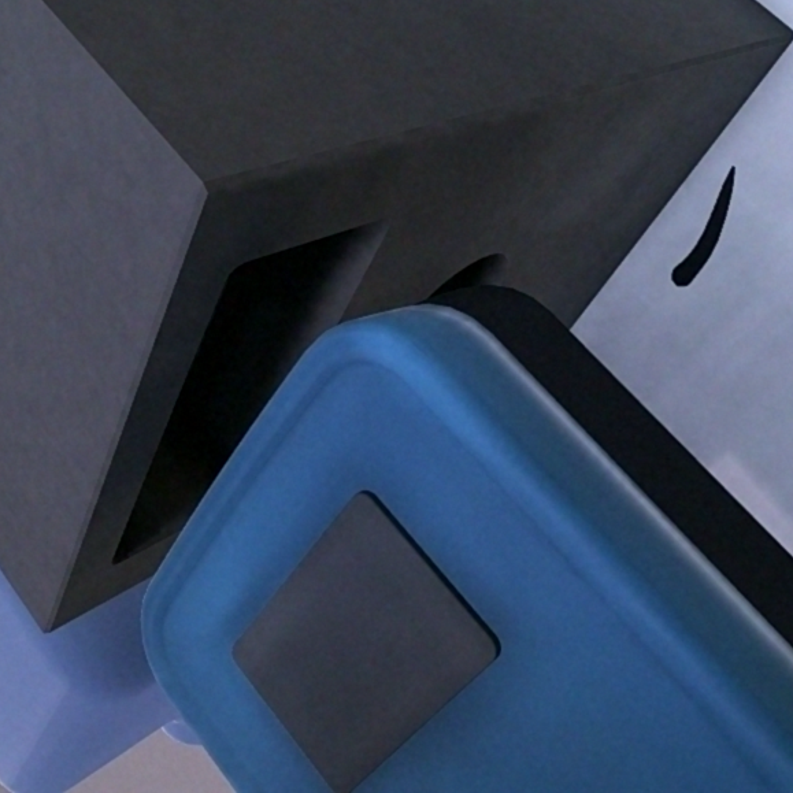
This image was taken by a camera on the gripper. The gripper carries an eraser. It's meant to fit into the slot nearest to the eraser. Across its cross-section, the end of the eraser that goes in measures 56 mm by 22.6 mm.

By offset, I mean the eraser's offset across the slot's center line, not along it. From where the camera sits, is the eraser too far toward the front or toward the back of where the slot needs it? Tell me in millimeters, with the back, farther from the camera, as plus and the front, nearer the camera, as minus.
-11.6 mm
